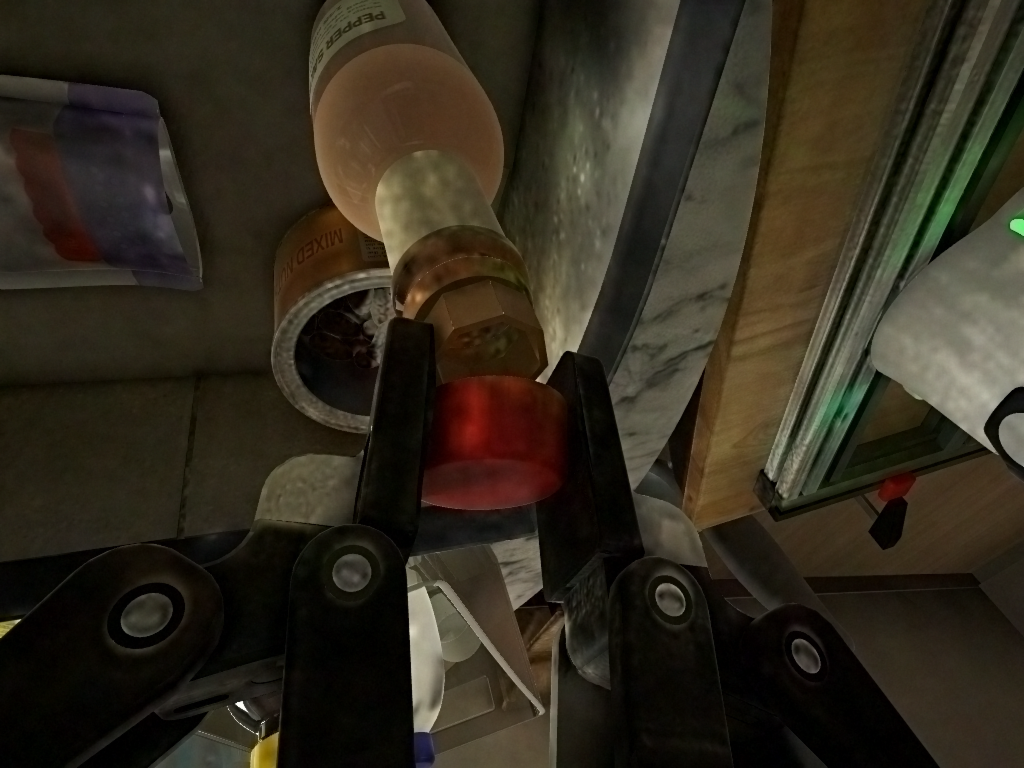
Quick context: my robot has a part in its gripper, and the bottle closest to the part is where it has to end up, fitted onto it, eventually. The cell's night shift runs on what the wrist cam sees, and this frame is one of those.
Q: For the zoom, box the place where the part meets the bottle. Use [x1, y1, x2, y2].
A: [300, 250, 580, 530]
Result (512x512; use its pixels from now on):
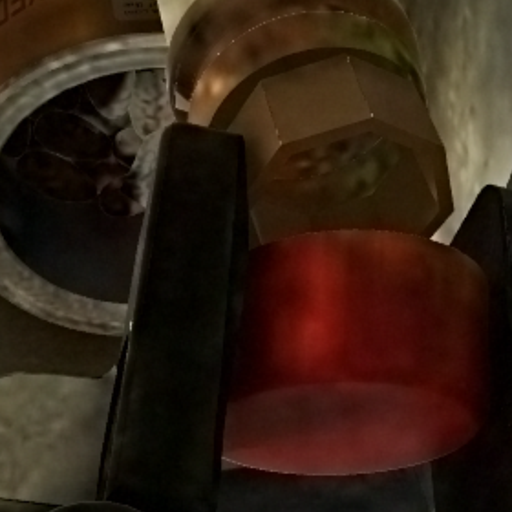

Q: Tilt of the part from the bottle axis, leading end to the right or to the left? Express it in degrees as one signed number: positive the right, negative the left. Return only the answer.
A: +16

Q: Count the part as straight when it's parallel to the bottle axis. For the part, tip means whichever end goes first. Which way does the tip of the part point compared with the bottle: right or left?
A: Right

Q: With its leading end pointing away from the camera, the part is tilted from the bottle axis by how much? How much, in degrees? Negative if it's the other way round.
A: -11

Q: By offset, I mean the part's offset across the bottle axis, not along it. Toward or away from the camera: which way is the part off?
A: Away from the camera

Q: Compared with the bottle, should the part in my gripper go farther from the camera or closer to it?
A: It should go closer to the camera.
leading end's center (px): [346, 297]
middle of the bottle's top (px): [349, 210]
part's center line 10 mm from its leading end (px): [347, 398]
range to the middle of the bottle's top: 9.8 cm
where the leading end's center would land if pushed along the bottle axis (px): [333, 258]
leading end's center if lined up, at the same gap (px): [363, 248]
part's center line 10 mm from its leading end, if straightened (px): [374, 380]
